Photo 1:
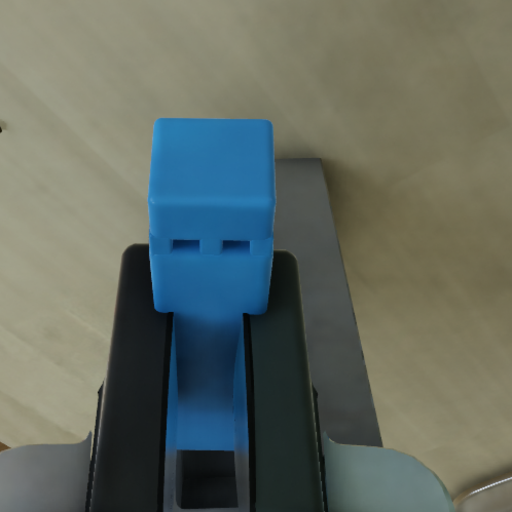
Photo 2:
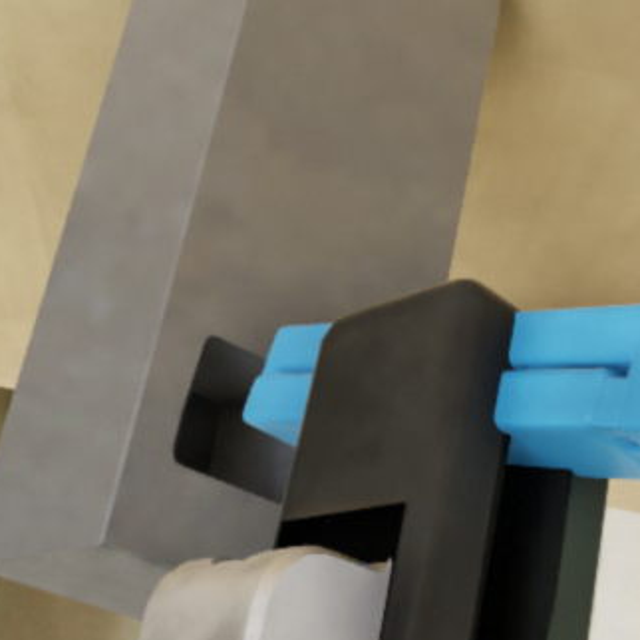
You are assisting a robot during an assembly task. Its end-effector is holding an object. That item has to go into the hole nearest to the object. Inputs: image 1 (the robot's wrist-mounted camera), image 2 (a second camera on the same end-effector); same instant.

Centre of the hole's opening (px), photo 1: (226, 462)
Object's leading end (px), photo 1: (209, 418)
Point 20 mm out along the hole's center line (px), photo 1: (227, 392)
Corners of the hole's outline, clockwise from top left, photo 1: (175, 422), (273, 419), (282, 506), (175, 509)
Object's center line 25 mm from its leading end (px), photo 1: (211, 340)
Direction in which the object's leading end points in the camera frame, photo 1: [0.00, 0.60, 0.80]
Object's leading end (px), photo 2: (296, 393)
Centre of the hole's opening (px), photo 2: (246, 420)
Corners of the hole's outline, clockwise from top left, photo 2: (202, 329), (316, 383), (289, 508), (169, 460)
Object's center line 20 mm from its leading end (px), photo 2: (412, 397)
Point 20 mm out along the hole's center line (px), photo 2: (356, 395)
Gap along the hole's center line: 1.3 cm
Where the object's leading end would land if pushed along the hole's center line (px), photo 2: (228, 409)
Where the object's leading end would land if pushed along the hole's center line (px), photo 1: (210, 461)
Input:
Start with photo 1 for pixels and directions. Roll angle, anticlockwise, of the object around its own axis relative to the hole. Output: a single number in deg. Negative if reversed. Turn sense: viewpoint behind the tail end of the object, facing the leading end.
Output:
-3
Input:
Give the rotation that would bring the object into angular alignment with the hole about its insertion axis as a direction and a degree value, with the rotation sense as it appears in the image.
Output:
anticlockwise 3 deg
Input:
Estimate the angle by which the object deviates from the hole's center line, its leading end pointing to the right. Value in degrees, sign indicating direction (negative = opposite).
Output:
-1
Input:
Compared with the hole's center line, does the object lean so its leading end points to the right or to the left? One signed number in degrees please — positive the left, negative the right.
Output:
1
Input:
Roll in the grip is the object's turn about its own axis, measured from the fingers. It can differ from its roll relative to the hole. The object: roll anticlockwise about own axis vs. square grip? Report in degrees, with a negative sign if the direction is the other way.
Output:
0
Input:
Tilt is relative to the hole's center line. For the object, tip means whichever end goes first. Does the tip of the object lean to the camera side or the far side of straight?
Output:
It leans to the far side, by 10°.
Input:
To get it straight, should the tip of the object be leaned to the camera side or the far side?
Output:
Lean it 10° to the camera side.
